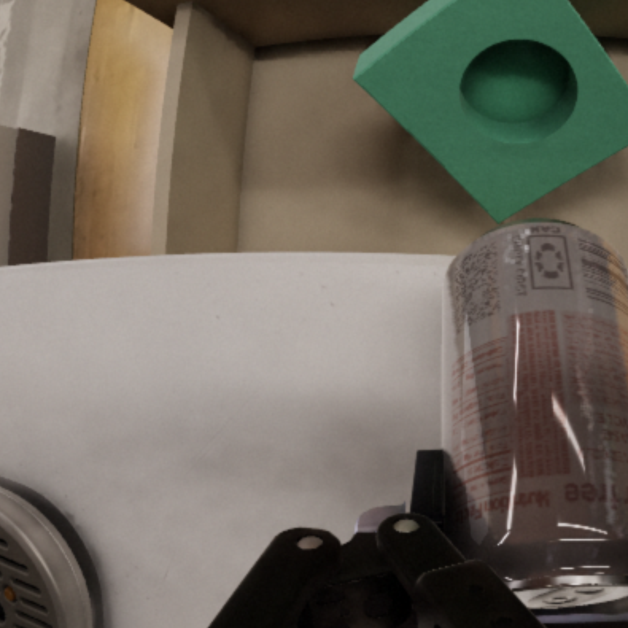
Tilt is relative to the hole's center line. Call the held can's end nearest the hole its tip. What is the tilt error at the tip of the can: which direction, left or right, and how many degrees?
Right, 4°
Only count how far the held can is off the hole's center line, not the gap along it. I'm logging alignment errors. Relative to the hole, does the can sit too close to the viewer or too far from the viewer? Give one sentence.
It sits too close to the viewer.
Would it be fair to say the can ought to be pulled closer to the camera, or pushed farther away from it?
pushed
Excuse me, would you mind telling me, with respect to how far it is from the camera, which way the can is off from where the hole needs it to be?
Too near the camera
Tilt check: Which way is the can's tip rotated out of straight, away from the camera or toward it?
The tip is rotated 10° toward the camera.
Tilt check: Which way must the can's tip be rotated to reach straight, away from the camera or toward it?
The tip must be rotated 10° away from the camera.
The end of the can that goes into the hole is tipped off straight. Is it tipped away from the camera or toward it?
toward
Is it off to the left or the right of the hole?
left
